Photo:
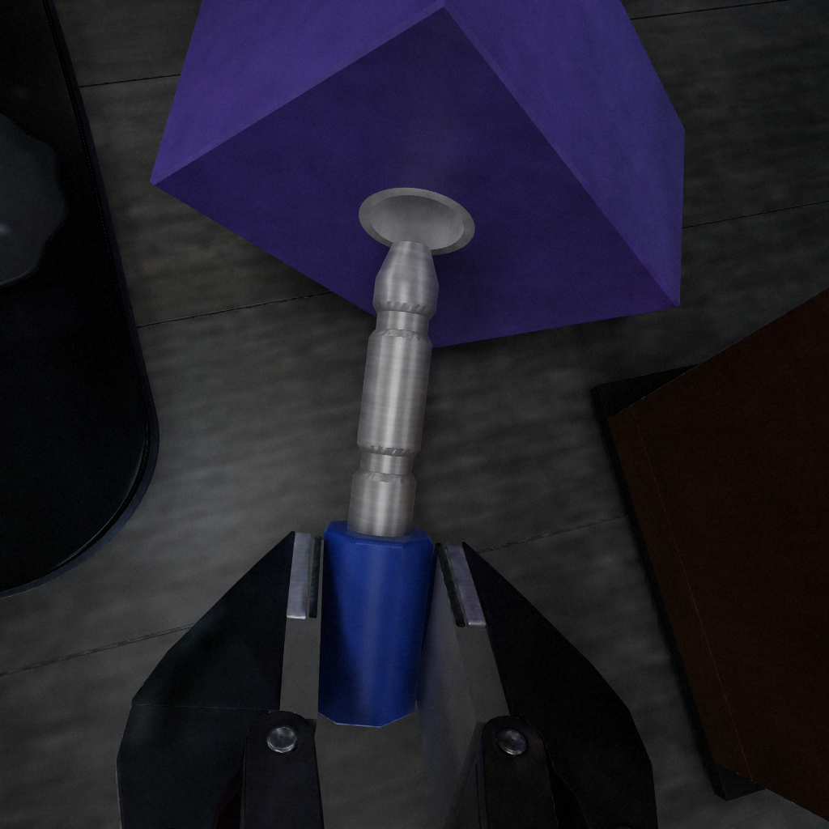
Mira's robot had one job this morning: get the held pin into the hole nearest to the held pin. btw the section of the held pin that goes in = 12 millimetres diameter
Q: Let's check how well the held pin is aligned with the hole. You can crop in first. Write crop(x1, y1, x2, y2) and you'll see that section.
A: crop(290, 110, 660, 480)
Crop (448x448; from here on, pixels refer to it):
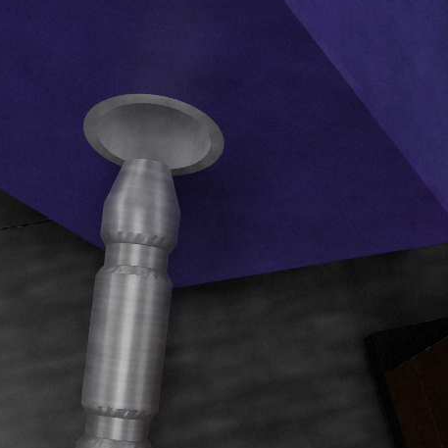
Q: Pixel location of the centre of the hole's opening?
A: [153, 138]
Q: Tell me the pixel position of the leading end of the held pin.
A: [147, 164]
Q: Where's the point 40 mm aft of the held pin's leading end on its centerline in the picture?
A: [118, 420]
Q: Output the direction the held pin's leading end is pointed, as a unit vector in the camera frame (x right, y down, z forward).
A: [0.11, -0.99, 0.01]
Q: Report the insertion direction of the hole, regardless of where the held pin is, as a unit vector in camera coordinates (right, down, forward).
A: [0.14, -0.96, 0.26]
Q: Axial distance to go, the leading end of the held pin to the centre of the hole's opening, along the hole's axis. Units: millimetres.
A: 3.4 mm
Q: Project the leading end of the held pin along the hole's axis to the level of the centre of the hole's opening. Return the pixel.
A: [150, 144]
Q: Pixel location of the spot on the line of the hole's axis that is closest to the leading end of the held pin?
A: [150, 158]
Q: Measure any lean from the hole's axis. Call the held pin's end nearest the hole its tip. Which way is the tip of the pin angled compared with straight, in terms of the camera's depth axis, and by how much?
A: Toward the camera, 14°
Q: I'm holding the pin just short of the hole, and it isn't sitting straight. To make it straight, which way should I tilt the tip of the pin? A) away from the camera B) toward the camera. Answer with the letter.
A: A
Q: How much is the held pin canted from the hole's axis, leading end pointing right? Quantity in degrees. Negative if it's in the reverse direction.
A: -2
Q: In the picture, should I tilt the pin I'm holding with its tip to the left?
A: No
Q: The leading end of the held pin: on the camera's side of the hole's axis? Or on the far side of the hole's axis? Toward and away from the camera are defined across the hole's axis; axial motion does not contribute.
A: Far side
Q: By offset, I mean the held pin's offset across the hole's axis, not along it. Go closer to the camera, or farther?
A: Closer.
